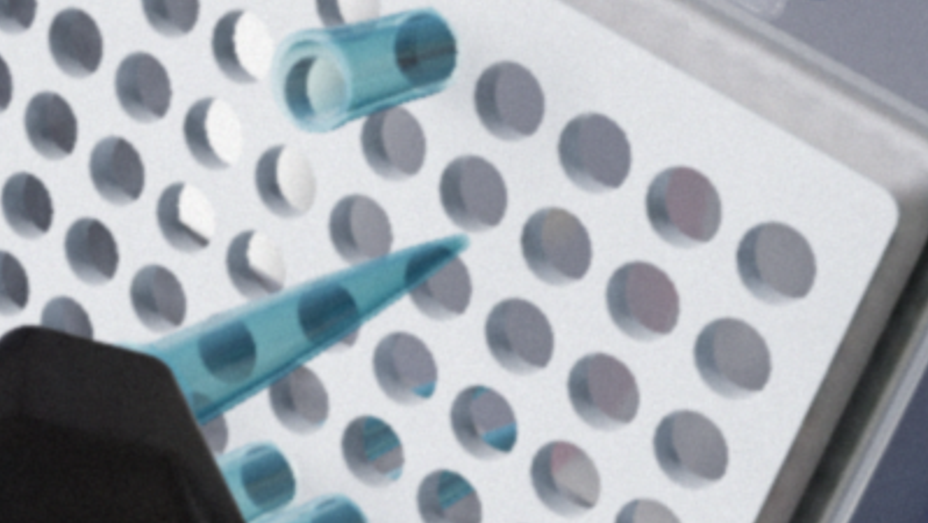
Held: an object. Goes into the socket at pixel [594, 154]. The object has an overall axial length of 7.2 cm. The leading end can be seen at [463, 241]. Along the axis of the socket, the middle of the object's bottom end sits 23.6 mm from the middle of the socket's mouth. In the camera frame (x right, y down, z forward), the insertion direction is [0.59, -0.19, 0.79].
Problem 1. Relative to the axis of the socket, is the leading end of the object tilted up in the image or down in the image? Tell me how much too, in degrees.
3 degrees up

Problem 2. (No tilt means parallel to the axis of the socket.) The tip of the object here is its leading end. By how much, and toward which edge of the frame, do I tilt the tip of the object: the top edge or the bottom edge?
3° toward the bottom edge

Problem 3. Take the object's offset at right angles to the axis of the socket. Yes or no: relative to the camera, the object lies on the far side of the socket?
Yes

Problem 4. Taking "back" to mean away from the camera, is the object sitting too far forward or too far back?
too far back

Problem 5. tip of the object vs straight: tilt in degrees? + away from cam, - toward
+7°

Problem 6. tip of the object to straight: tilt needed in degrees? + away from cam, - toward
-7°

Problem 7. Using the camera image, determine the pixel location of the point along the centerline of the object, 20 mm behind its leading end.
[356, 294]

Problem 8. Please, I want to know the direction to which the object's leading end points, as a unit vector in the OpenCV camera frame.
[0.48, -0.21, 0.85]

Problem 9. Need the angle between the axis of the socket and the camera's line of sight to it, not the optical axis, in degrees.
32

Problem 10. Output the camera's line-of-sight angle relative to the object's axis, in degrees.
29

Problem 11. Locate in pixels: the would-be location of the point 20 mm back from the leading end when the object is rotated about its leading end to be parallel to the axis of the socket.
[329, 289]

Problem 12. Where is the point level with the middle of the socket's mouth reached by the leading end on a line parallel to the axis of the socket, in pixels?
[597, 192]

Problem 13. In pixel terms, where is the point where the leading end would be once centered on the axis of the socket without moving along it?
[458, 199]

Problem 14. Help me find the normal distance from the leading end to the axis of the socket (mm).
3.7
